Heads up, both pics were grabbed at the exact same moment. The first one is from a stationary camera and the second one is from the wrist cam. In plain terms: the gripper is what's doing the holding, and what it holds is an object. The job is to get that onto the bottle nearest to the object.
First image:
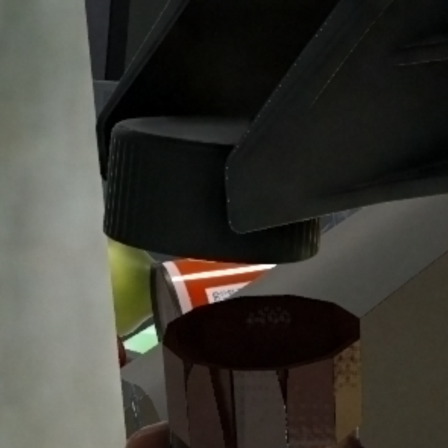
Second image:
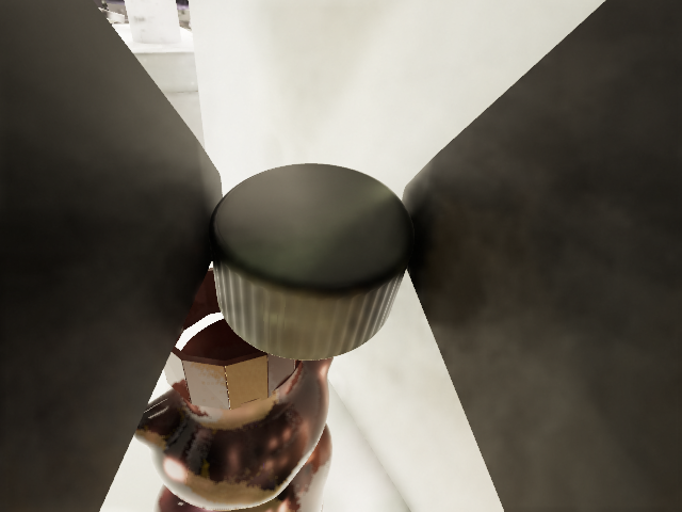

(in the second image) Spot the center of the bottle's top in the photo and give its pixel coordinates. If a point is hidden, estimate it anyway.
(230, 307)
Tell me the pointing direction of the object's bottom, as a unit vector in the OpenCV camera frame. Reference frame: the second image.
[-0.11, 0.67, 0.73]
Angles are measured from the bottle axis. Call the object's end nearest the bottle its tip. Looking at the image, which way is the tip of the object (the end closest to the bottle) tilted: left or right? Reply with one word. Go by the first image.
left
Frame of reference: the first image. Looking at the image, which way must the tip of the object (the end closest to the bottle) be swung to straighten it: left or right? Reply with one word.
right
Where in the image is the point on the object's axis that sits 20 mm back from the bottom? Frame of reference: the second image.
(314, 213)
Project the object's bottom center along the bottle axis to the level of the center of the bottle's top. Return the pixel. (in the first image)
(213, 298)
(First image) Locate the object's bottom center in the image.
(209, 242)
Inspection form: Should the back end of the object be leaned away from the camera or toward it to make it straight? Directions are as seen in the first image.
The back end should be leaned 6.5° toward the camera.
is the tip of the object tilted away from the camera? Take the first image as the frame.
no
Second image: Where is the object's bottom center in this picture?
(308, 281)
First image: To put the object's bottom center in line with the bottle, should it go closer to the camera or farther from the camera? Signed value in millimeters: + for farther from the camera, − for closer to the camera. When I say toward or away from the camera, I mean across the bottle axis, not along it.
-16
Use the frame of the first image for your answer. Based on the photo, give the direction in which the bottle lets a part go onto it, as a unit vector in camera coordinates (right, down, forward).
[0.07, 0.93, 0.36]
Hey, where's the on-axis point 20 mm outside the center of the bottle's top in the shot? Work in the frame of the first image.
(255, 218)
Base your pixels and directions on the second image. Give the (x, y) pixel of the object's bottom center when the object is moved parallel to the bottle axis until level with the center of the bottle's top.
(306, 316)
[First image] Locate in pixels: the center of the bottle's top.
(262, 330)
